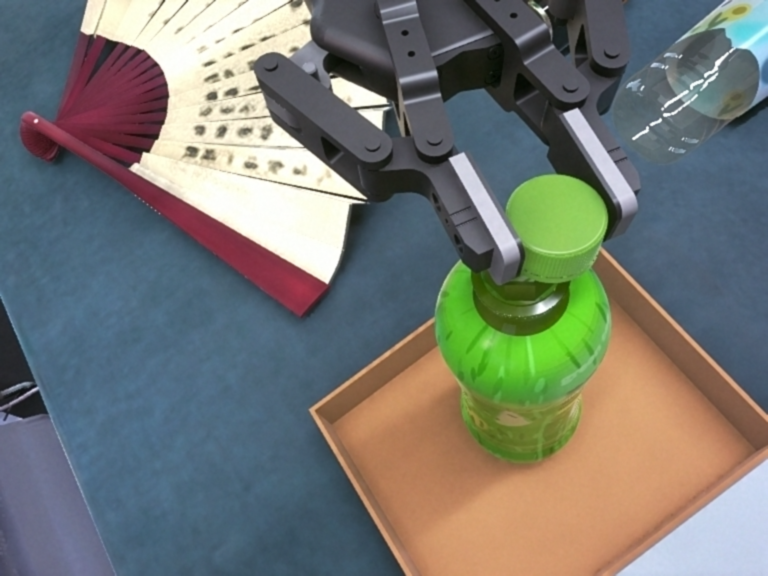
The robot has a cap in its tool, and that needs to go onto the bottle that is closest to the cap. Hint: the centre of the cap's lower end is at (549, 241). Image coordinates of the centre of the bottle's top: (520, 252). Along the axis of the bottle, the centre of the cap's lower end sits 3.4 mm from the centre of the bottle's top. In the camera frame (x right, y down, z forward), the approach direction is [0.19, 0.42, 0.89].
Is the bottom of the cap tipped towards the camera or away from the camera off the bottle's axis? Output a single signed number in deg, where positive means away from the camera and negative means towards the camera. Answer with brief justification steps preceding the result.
If it were straight, the cap would be seen about 29° from end-on
It's seen about 32° from end-on
Its top leans 32 - 29 = 3° away from the camera, so its bottom points towards the camera
Answer: -3

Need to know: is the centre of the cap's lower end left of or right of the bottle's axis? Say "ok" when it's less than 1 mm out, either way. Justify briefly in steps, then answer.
Bottom at (549, 241), bottle at (520, 252)
Gap along the axis ≈ 3.4 mm
Pushed straight on, it lands at (549, 246)
Its miss has a component of 28.4 px right
Scale that way ≈ 3.2 px/mm
Offset = 28.4 / 3.2 = 8.9 mm
Answer: Right

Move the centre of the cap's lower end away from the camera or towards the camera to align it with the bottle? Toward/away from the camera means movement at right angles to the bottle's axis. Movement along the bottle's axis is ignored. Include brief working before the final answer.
Bottom at (549, 241), bottle at (520, 252)
Gap along the axis ≈ 3.4 mm
Pushed straight on, it lands at (549, 246)
Its miss has a component of 7.5 px away from the camera
Scale that way ≈ 2.75 px/mm
Offset = 7.5 / 2.75 = 2.7 mm
Answer: Towards

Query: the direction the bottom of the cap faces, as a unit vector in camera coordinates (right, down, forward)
[0.10, 0.46, 0.88]

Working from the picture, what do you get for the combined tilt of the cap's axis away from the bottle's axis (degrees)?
6°

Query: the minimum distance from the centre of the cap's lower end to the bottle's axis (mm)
9.3 mm
